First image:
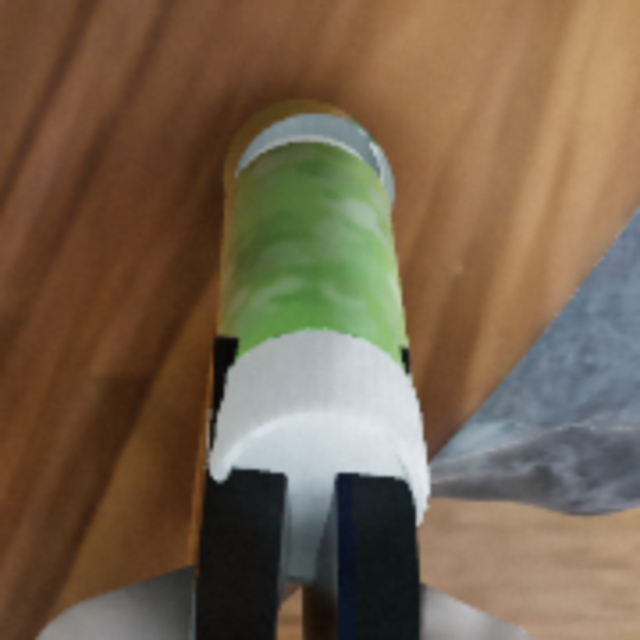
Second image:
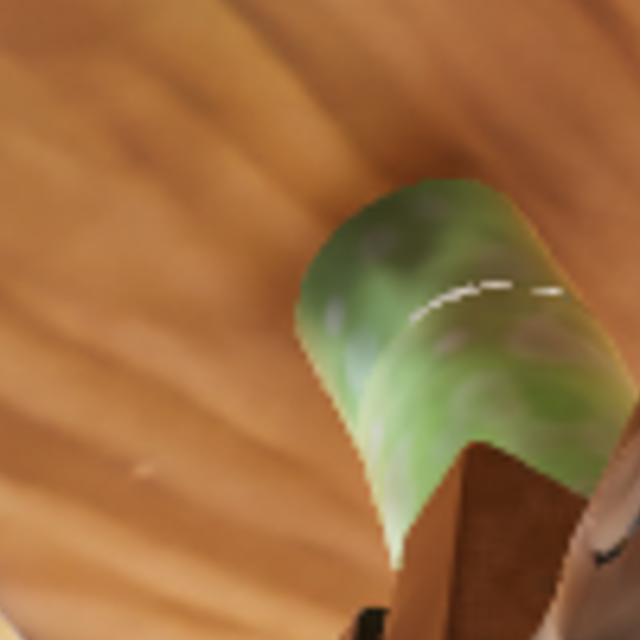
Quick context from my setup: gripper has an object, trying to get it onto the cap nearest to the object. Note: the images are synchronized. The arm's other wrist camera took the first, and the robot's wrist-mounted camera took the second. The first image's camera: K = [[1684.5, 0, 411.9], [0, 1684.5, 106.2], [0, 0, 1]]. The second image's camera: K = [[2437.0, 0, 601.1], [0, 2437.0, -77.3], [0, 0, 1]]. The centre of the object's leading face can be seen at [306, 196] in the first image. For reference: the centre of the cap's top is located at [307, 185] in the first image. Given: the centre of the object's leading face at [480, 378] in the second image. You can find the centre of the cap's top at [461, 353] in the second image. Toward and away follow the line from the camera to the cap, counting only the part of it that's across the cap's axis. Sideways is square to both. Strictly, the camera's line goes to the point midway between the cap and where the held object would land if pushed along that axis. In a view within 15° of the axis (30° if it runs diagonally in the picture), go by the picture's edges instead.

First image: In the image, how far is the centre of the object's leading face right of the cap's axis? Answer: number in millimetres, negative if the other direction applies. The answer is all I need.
-0.6

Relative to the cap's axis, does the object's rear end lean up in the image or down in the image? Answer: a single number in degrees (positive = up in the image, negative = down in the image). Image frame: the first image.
-17

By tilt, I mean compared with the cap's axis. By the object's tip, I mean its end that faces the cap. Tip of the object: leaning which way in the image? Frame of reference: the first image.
Right

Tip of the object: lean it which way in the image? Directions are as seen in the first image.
Left
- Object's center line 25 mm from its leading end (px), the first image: [308, 315]
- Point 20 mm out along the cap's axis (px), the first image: [331, 220]
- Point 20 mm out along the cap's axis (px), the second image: [587, 553]
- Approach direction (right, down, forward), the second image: [-0.44, -0.49, 0.75]
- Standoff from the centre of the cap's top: 3.6 mm
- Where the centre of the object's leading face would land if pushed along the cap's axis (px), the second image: [459, 345]
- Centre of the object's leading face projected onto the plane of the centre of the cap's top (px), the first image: [302, 190]
